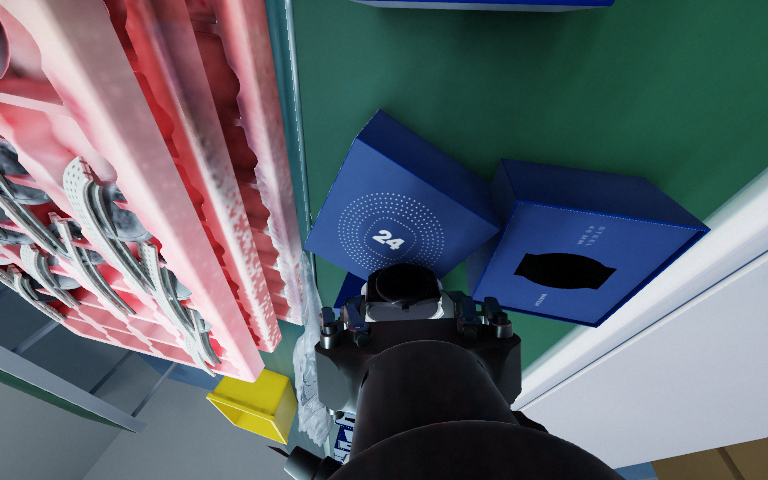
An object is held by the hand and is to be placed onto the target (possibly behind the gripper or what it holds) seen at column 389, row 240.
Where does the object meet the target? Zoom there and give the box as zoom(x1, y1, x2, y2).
zoom(280, 80, 660, 460)
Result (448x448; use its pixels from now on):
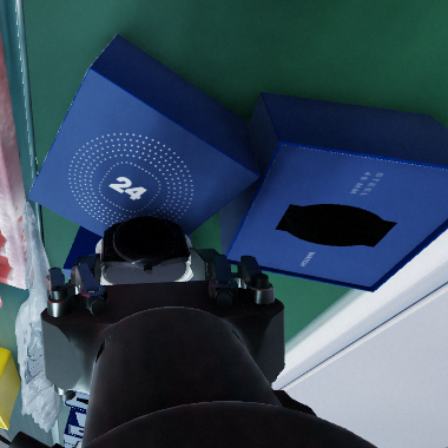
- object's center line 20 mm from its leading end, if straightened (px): (137, 238)
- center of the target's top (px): (128, 188)
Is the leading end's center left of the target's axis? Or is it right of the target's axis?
right
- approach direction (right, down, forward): [0.19, -0.64, 0.75]
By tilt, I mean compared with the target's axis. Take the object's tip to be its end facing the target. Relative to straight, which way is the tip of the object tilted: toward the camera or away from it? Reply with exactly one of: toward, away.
away
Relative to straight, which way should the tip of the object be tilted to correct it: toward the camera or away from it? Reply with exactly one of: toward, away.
toward
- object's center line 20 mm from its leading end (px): (144, 238)
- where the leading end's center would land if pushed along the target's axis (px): (143, 211)
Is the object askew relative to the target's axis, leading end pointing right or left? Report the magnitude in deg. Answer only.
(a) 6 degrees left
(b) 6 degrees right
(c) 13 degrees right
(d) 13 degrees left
d
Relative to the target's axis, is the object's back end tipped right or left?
right
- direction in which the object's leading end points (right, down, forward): [-0.03, -0.63, 0.78]
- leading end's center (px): (141, 218)
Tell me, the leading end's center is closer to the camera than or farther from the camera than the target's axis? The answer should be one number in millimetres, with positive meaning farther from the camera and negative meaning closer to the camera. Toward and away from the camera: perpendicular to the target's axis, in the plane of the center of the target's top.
+19.4
